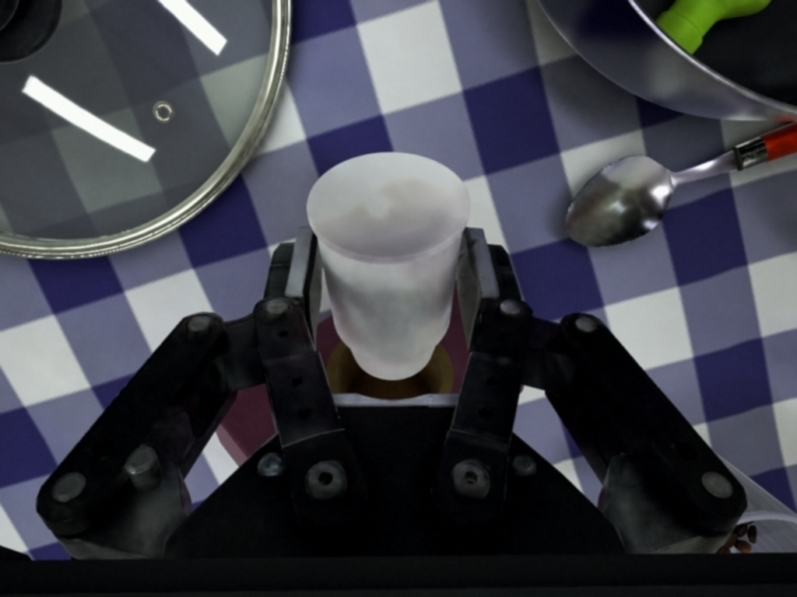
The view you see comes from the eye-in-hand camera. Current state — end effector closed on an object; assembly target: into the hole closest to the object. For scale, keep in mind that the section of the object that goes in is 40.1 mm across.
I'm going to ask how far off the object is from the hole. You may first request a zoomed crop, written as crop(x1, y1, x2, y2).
crop(200, 120, 530, 450)
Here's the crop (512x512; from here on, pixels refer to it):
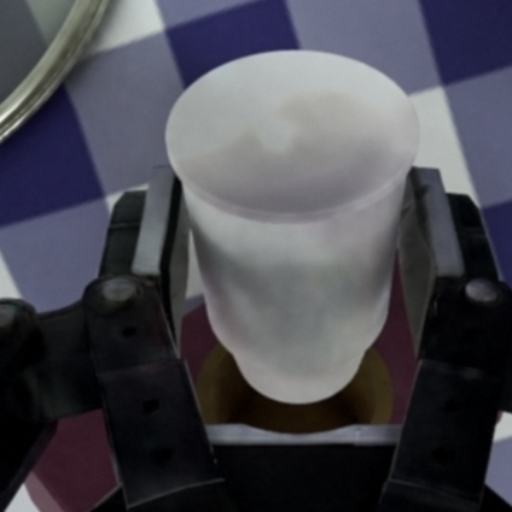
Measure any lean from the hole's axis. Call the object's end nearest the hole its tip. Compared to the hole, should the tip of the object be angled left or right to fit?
Left.
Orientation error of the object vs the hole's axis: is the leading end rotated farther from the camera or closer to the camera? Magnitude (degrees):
Closer, 1°
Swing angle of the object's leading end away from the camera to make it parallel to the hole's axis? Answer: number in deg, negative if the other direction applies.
1
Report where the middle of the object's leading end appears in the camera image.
x=299, y=356
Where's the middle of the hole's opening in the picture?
x=294, y=391
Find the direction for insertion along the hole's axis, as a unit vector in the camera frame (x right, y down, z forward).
[-0.02, 0.64, 0.77]
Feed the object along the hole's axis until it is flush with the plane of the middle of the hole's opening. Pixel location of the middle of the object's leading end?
x=298, y=393
